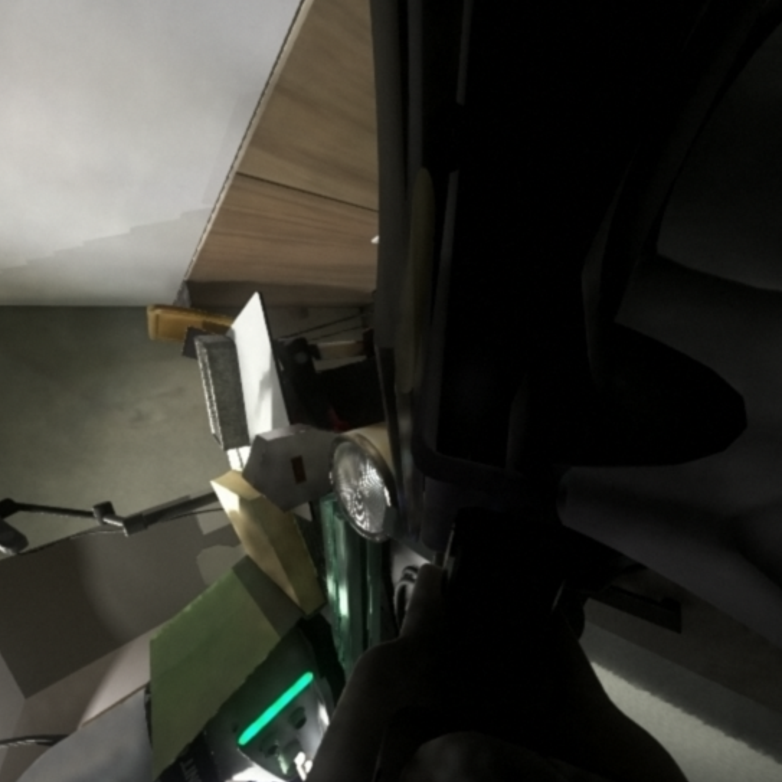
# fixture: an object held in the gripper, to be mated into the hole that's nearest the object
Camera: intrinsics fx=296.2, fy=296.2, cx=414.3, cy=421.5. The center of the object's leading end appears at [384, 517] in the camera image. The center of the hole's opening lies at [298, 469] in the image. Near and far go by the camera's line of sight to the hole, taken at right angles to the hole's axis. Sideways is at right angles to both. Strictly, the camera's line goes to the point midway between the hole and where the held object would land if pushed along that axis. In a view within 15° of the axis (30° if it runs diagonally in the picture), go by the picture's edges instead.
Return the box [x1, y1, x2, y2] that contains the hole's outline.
[291, 456, 305, 483]
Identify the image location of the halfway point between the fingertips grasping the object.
[463, 566]
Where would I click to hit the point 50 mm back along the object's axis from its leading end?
[478, 568]
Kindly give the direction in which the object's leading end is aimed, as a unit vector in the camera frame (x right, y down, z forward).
[-0.71, -0.13, 0.69]
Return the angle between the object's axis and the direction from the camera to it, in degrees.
46.6 degrees
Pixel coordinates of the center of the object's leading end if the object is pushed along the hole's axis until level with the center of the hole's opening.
[295, 464]
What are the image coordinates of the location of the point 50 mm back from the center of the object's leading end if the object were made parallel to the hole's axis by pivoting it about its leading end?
[476, 570]
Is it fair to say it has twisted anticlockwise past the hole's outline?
No
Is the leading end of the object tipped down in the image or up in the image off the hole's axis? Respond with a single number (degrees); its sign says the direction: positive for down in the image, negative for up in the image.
1.1
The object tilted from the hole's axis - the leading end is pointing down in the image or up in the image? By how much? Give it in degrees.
down, 1.1 degrees
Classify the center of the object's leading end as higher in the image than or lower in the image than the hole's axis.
higher
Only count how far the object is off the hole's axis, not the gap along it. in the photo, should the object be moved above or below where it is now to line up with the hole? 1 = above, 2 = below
2
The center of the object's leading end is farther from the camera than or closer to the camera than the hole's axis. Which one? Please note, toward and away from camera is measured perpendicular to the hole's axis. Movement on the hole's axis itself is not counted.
closer
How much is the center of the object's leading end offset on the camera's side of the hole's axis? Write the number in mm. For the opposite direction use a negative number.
5
